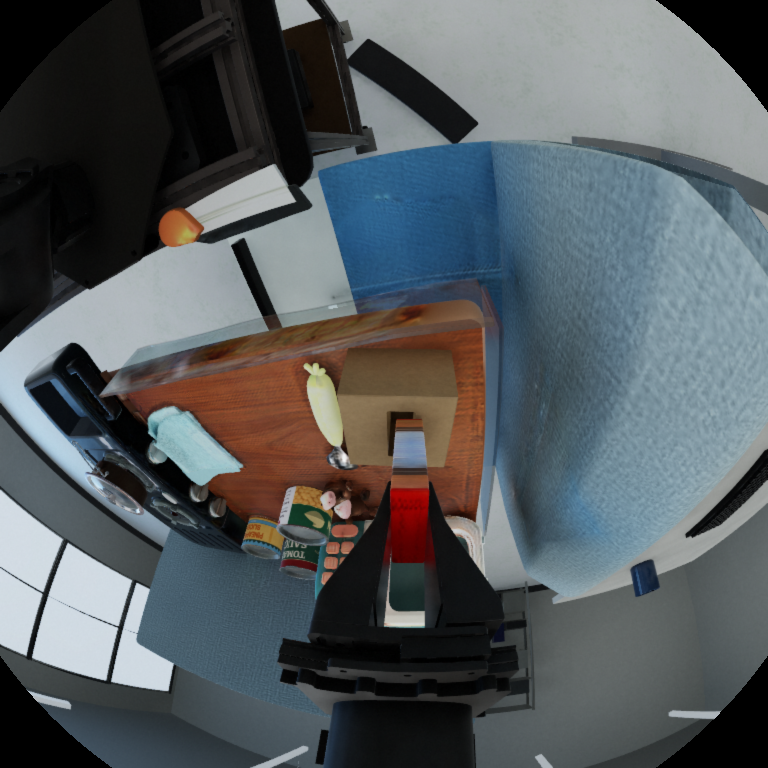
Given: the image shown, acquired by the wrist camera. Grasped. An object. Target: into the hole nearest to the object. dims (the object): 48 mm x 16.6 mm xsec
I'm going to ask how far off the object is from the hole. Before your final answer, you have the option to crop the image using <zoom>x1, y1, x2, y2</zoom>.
<zoom>290, 390, 500, 600</zoom>
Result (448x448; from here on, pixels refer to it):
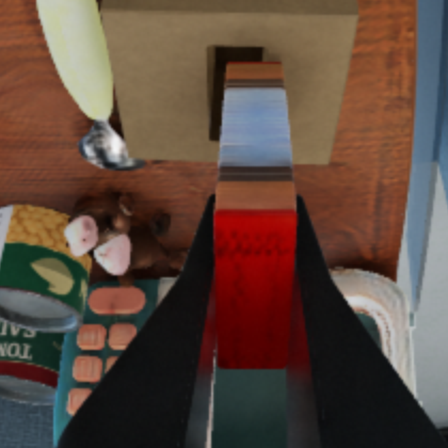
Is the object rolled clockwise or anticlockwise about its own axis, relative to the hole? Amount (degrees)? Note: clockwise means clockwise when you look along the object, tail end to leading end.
Anticlockwise, 1.5°
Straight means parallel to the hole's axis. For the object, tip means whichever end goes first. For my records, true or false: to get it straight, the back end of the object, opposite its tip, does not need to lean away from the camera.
False
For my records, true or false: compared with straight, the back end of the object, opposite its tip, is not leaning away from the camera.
True
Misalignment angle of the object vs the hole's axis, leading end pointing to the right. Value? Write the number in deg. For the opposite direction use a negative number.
-0.3
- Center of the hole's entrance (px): (236, 98)
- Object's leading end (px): (254, 131)
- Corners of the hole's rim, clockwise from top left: (205, 45), (268, 46), (262, 142), (209, 141)
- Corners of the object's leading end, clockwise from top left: (226, 60), (283, 60), (279, 194), (227, 194)
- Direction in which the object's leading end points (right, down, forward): [0.07, -0.31, 0.95]
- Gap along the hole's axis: 12.9 mm
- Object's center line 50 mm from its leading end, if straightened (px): (250, 280)
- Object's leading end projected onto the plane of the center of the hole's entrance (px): (254, 98)
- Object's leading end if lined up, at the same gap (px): (235, 131)
